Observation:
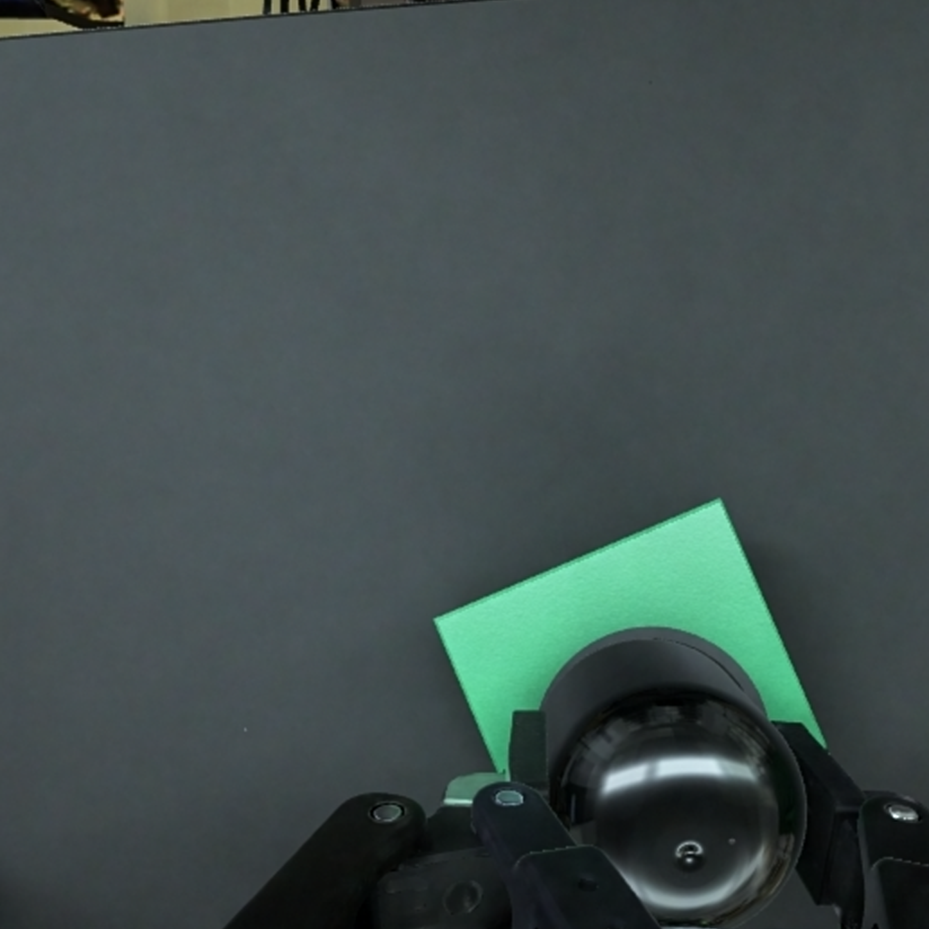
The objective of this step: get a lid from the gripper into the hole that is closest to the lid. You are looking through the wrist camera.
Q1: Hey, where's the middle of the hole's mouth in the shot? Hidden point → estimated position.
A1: [651, 744]

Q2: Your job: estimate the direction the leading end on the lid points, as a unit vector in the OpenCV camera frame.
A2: [0.01, -0.21, 0.98]

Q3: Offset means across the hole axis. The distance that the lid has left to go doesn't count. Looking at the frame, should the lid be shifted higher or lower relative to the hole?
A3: Lower

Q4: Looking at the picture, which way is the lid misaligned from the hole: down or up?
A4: Up

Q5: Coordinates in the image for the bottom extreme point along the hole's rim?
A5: [651, 850]

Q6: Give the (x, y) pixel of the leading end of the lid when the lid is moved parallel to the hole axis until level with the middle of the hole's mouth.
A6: [639, 739]

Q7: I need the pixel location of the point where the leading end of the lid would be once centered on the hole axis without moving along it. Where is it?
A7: [655, 748]

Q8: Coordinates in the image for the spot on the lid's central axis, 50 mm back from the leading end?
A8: [686, 849]

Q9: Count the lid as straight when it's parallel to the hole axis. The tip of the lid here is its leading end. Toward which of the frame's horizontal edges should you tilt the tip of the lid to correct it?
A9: Toward the bottom edge

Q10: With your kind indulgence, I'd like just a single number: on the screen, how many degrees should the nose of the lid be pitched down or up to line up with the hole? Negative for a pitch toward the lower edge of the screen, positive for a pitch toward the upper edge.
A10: -12.5°

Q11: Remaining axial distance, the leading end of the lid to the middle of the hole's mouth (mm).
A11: Can't tell exactly when looking along the axis: about 0 to 12 mm. A side view would help.

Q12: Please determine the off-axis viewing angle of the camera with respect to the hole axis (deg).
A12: 12.5 deg

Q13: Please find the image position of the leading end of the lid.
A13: [642, 742]

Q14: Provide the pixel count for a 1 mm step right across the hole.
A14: 4.0

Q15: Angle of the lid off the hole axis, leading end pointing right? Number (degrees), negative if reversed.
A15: -1.4

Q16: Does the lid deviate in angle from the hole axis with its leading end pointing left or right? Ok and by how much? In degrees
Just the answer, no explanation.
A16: Left, 1.4 deg
